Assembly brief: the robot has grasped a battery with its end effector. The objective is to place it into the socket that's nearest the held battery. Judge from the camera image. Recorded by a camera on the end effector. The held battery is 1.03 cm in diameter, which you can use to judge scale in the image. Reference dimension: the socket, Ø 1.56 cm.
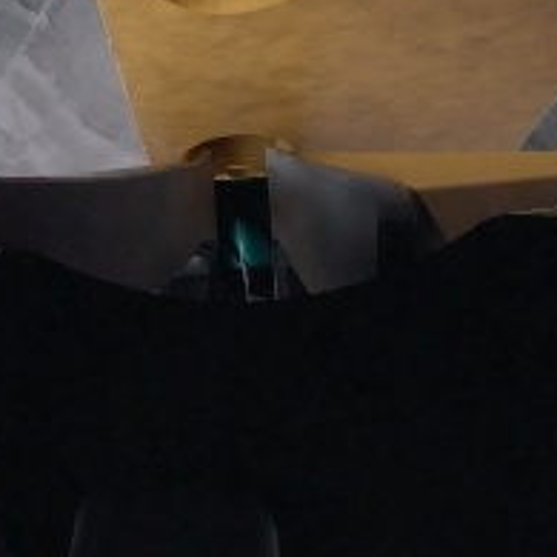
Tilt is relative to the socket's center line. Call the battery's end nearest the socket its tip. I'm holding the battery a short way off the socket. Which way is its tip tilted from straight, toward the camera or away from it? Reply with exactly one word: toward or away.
toward
